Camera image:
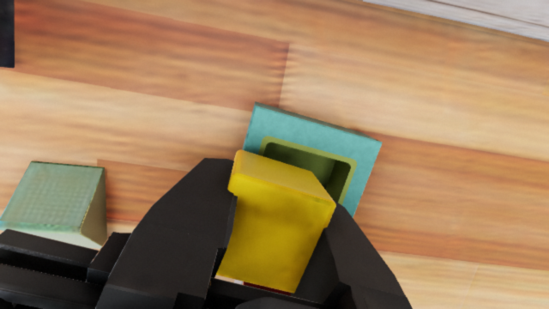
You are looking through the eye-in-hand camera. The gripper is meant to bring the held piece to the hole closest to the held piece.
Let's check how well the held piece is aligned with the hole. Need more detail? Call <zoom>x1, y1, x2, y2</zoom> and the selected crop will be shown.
<zoom>140, 19, 430, 309</zoom>
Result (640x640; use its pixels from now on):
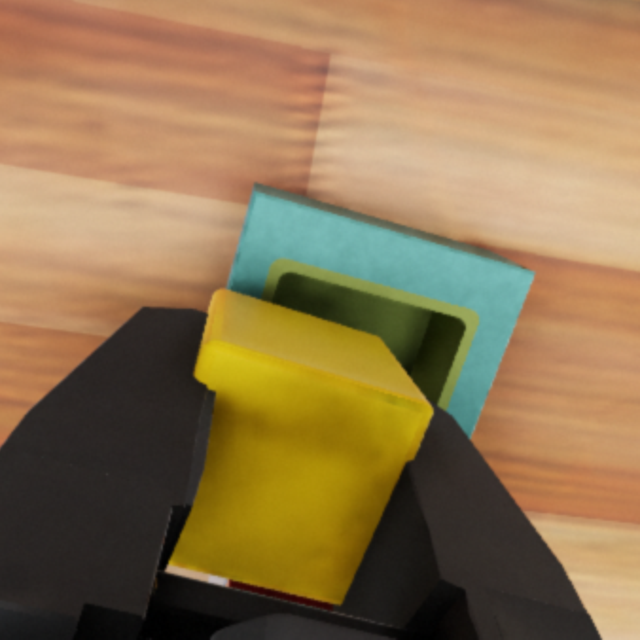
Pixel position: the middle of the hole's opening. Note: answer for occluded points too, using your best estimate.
x=346, y=386
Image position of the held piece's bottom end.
x=273, y=393
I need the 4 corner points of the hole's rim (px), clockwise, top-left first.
x=281, y=269, x=468, y=320, x=405, y=491, x=228, y=450
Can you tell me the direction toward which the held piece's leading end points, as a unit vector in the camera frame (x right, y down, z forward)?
[-0.09, -0.23, 0.97]
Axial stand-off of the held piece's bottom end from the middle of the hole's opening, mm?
3.0 mm
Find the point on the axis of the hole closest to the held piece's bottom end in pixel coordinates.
x=349, y=393
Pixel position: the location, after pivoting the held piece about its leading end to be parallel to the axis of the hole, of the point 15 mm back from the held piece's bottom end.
x=276, y=435
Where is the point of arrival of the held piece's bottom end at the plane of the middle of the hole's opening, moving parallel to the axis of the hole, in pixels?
x=272, y=386
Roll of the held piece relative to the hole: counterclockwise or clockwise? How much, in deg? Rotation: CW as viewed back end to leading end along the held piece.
3 deg clockwise
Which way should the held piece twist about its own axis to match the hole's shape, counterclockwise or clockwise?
counterclockwise
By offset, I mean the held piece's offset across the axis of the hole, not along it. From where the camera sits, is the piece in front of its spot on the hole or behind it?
in front
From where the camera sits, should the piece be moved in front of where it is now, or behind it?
behind
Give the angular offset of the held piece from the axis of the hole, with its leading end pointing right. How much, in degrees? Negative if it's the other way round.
-1
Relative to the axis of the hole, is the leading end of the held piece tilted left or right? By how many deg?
1 deg left
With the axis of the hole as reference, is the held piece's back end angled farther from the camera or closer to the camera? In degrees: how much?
1 deg closer
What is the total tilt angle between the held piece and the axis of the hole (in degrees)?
2
